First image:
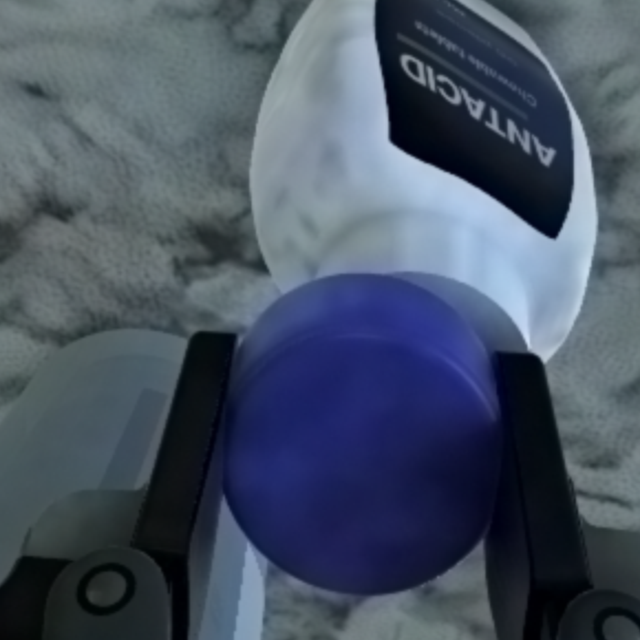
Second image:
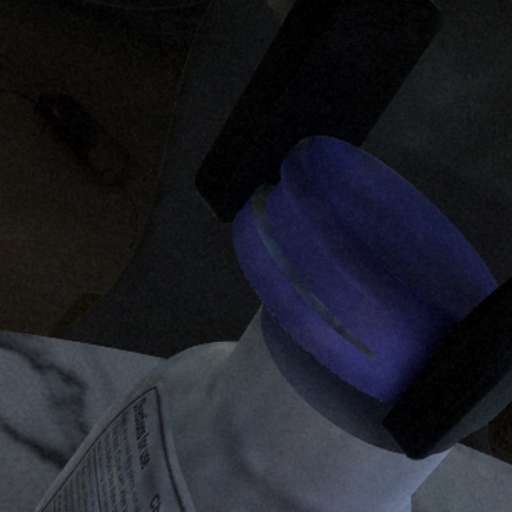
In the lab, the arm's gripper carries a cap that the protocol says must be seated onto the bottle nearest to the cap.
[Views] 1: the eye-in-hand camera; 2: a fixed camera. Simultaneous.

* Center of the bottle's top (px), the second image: [369, 361]
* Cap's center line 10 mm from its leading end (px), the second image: [390, 258]
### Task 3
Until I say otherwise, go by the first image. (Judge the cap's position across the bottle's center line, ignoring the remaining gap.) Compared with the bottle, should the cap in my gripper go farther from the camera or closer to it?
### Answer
It should go closer to the camera.
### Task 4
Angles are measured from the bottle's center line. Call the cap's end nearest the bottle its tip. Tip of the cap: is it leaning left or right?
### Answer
Left.
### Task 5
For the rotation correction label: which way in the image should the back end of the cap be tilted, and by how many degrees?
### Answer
Left, 3°
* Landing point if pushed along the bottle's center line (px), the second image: [330, 328]
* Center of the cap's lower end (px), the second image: [345, 306]
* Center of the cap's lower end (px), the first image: [362, 400]
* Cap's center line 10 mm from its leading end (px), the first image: [362, 442]
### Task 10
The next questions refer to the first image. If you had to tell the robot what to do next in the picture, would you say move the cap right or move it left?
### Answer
I'd say move it right.
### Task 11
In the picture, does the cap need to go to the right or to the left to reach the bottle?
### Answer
It needs to go to the right.
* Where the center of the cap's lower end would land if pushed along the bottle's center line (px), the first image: [365, 379]
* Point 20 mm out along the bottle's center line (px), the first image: [409, 481]
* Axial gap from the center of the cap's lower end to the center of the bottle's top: 4.5 mm
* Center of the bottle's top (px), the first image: [413, 375]
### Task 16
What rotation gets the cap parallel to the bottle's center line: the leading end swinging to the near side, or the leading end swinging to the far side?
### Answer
Near side
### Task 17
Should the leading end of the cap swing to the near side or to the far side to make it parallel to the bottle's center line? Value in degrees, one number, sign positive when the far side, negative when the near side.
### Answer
-10
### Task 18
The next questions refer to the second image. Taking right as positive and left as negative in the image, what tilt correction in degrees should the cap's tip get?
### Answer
7°
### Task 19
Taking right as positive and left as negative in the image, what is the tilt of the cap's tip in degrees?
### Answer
-7°
